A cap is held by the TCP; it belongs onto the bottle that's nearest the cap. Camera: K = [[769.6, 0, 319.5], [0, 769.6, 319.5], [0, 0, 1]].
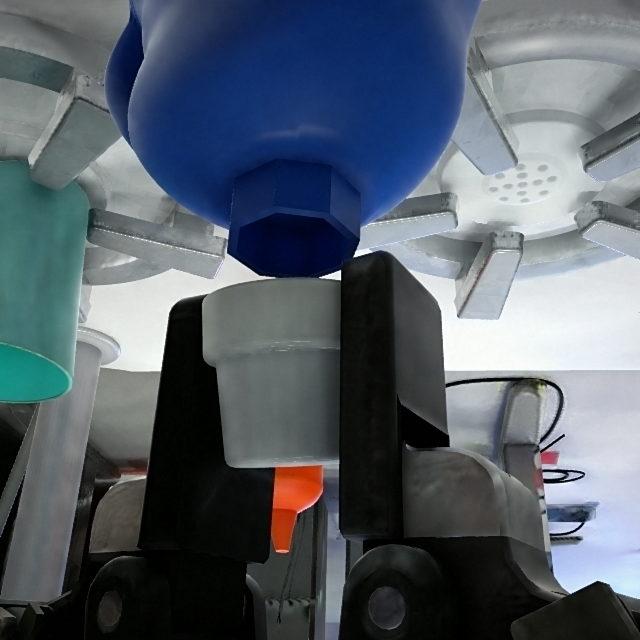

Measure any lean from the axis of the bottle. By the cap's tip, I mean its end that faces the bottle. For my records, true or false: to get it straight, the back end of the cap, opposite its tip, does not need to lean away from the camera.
True
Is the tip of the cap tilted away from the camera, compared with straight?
No
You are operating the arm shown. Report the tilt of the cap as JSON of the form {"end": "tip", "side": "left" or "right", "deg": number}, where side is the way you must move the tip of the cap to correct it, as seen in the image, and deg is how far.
{"end": "tip", "side": "right", "deg": 4.4}
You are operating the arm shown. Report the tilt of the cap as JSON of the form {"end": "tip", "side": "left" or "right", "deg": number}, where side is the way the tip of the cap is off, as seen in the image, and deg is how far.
{"end": "tip", "side": "left", "deg": 4.4}
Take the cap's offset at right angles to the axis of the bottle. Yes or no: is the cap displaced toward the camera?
No
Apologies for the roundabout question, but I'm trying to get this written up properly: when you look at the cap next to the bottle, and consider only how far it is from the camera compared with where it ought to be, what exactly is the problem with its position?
It's too far from the camera
